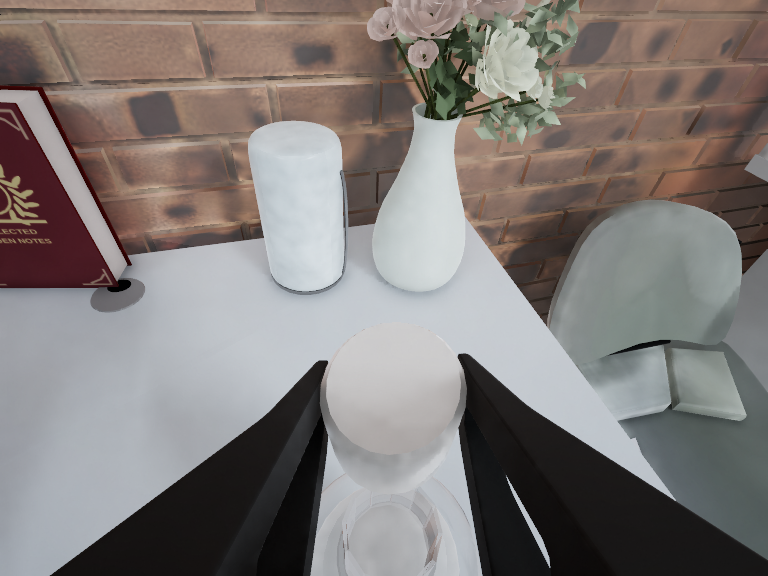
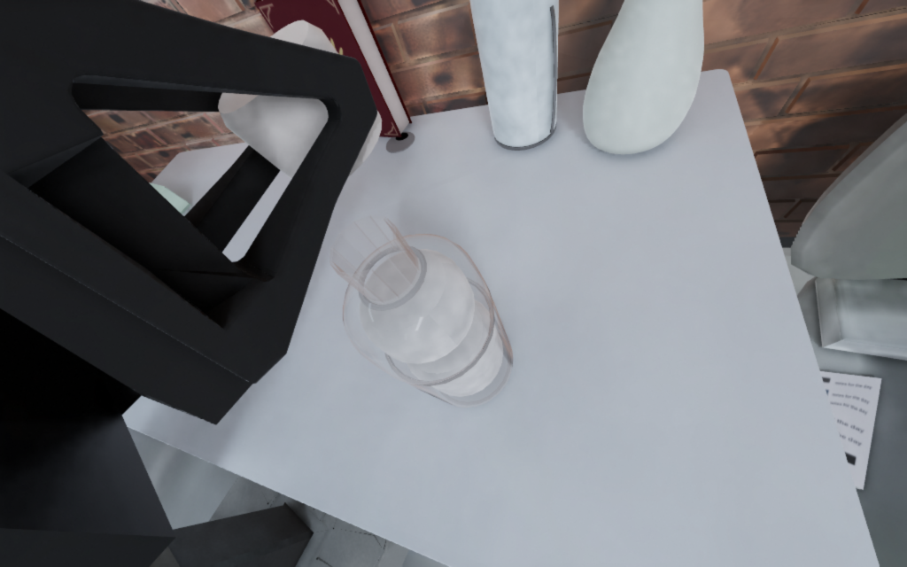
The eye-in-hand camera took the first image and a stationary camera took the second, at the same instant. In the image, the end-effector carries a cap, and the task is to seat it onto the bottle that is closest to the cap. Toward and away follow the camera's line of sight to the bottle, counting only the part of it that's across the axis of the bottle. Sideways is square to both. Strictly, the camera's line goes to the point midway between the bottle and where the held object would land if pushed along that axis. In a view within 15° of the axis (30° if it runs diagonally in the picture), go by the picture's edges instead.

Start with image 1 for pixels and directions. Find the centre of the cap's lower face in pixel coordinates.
x=392, y=424
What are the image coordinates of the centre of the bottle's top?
x=392, y=527
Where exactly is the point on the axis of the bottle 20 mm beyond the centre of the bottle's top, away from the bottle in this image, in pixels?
x=397, y=506
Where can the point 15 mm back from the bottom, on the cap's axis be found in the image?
x=392, y=405
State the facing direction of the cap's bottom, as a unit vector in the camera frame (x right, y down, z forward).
[0.01, 0.61, 0.79]
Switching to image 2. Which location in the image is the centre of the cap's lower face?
x=338, y=148
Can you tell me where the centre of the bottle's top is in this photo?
x=362, y=244
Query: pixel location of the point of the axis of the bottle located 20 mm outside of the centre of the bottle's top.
x=333, y=212
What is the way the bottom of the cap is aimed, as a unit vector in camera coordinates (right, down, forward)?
[0.40, 0.37, 0.84]
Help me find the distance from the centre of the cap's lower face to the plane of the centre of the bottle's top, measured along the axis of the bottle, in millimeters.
33
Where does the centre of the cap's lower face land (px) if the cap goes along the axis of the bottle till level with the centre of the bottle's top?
x=382, y=211
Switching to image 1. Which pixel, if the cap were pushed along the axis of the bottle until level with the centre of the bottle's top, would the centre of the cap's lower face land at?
x=385, y=468
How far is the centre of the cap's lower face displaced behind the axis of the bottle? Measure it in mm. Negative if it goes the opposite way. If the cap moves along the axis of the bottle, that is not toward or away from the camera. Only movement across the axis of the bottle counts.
18
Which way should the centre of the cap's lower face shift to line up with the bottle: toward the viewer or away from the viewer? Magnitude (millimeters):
18 mm toward
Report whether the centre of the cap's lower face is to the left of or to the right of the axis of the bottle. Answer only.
Left
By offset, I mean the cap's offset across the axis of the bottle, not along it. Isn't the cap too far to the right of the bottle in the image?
No
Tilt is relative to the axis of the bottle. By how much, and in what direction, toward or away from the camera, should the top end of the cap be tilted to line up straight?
9° away from the camera
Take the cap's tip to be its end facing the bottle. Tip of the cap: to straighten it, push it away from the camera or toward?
Toward
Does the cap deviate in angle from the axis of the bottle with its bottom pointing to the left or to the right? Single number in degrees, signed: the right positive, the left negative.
2
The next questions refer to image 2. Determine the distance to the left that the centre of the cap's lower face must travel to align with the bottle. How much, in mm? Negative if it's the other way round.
16
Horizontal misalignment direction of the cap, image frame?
right
